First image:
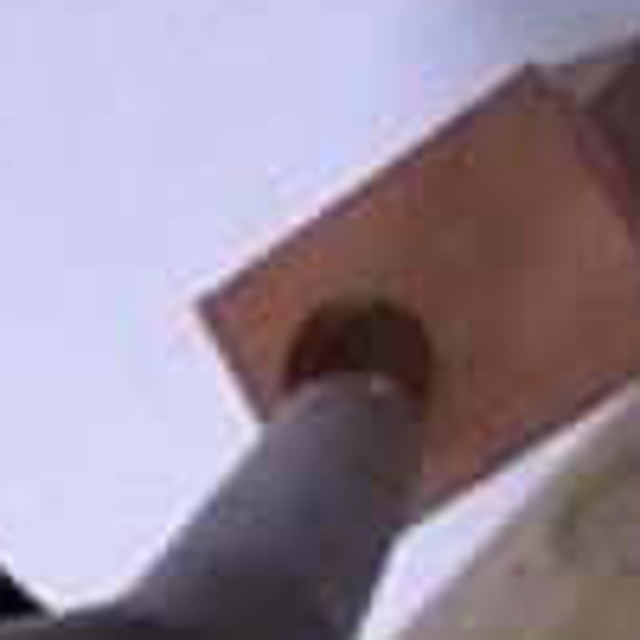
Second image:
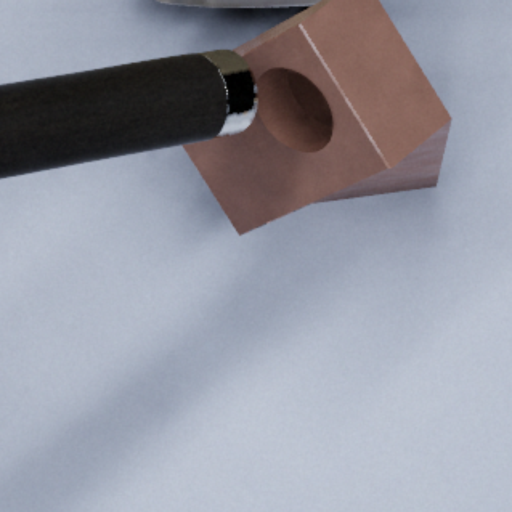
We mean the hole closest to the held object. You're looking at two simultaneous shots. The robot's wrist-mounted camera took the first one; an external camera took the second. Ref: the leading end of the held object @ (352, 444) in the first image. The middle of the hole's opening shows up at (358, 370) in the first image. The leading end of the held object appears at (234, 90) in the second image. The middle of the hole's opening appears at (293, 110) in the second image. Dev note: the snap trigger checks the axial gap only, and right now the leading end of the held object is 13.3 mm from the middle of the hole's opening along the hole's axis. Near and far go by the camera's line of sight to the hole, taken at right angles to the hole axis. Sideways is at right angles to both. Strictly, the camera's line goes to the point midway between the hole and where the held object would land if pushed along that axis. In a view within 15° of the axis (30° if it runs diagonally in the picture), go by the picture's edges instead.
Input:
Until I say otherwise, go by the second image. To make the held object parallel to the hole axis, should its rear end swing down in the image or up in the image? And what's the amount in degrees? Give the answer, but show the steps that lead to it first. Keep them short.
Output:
Leading end at (234, 90)
50 mm back along its center line: (41, 123)
If it were straight, that would be at (84, 198)
The difference has a component of 86.6 px up in the image
At about 4.96 px/mm, that's 86.6 / 4.96 = 17.5 mm
Its rear end leans asin(17.5 / 50) = 20° that way, so its leading end points down in the image
=> 20 degrees down

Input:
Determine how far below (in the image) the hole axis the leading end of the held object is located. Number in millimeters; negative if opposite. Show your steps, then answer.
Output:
Leading end at (234, 90), hole at (293, 110)
Gap along the axis ≈ 13.3 mm
Pushed straight in, it lands at (270, 63)
Its miss has a component of 50.9 px up in the image
Scale that way ≈ 4.56 px/mm
Offset = 50.9 / 4.56 = 11.2 mm
=> -11.2

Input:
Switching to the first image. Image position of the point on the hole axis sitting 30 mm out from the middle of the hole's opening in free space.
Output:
(266, 343)

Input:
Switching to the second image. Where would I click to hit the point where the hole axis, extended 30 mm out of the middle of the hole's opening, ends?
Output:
(210, 173)

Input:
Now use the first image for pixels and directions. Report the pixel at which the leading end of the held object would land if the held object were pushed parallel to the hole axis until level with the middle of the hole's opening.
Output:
(389, 452)
